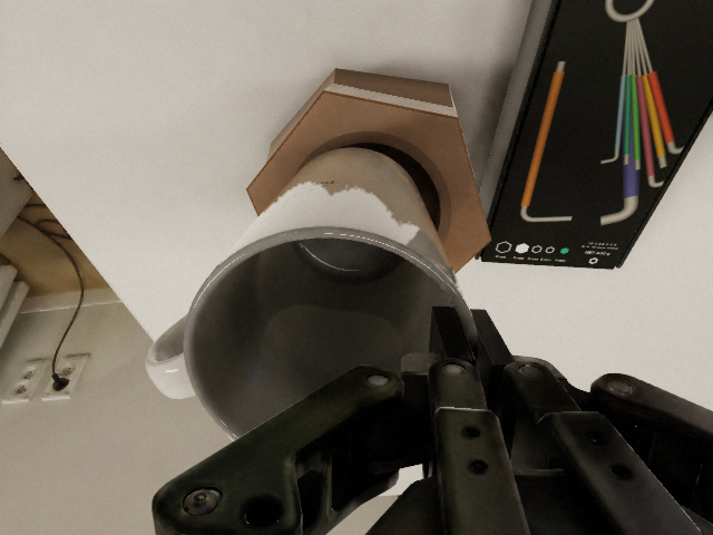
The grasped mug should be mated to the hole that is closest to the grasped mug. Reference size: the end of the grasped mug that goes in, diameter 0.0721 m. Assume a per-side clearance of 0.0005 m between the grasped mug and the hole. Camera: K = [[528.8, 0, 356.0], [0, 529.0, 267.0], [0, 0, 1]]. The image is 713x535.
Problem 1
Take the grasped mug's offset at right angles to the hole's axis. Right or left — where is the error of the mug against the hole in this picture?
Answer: Left
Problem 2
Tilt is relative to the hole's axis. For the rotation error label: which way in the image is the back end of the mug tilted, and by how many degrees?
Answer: Right, 4°
